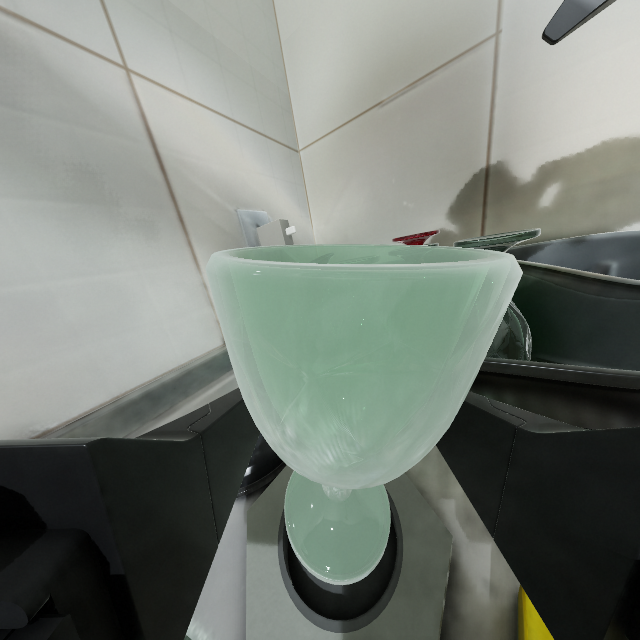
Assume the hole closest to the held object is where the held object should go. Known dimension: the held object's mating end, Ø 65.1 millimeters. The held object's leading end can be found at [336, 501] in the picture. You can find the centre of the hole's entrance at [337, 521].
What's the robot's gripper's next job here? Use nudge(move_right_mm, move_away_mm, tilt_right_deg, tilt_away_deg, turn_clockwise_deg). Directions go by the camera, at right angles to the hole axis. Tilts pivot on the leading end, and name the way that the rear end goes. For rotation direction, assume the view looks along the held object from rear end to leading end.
nudge(-2.1, -6.5, -9, 7, 0)
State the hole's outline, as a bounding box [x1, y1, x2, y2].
[282, 464, 397, 620]
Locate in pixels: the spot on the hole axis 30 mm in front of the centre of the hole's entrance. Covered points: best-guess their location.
[329, 489]
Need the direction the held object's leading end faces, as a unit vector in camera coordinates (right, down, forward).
[0.01, 0.92, 0.40]
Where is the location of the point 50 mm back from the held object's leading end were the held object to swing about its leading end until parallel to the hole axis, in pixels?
[322, 444]
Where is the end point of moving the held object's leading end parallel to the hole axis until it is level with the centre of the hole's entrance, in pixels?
[337, 507]
